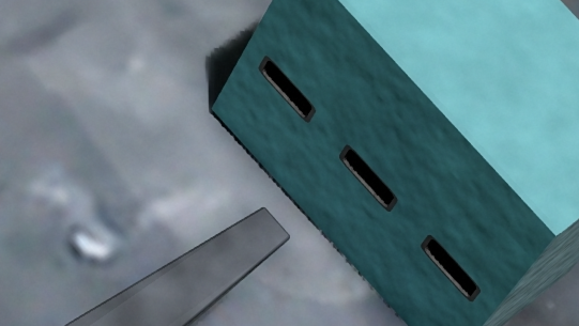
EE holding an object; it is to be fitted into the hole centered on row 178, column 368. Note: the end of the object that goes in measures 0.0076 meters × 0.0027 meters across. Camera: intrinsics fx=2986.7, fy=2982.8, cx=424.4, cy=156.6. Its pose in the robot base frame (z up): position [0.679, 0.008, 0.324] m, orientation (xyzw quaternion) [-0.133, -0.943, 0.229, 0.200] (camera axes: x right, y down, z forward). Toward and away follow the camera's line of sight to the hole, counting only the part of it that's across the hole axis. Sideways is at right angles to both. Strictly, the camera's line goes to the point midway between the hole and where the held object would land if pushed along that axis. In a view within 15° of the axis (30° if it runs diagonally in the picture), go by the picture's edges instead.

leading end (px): (277, 222)
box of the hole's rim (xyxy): [341, 147, 394, 208]
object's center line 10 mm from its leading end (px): (216, 266)
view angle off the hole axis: 57 deg
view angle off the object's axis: 61 deg
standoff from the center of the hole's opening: 19.3 mm
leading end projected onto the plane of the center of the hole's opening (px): (386, 141)

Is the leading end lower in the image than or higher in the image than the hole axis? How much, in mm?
2.3 mm higher

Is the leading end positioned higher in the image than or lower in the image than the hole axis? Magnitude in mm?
2.3 mm higher

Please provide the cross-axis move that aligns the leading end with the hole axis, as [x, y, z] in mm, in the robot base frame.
[-0.2, 0.4, -8.6]

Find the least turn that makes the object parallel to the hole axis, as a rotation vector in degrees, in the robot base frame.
[1, -1, 1]

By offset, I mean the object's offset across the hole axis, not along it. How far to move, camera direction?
8.3 mm away from the camera.

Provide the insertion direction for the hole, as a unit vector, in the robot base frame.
[-0.91, -0.41, 0.00]

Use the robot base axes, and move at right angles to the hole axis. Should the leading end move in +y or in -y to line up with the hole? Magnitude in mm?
0.4 mm +y
